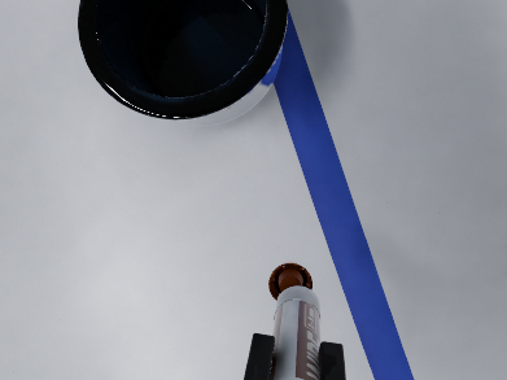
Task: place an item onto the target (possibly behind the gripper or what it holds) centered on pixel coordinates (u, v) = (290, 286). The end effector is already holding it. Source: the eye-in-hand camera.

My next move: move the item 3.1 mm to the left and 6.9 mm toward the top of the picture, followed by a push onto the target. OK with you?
Not yet. Tilt the item's tail end 8° toward the top of the picture, pivoting on its leading end. Then make that move, and push it straight on.
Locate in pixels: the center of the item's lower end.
[298, 306]
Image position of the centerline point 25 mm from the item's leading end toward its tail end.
[296, 329]
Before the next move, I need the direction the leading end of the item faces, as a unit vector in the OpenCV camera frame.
[-0.03, -0.06, 1.00]
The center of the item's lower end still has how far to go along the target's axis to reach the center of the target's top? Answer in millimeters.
Hard to tell when looking along the axis: about 0 to 10 mm. A look from the side would help.
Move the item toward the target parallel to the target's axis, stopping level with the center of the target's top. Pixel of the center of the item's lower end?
[298, 303]
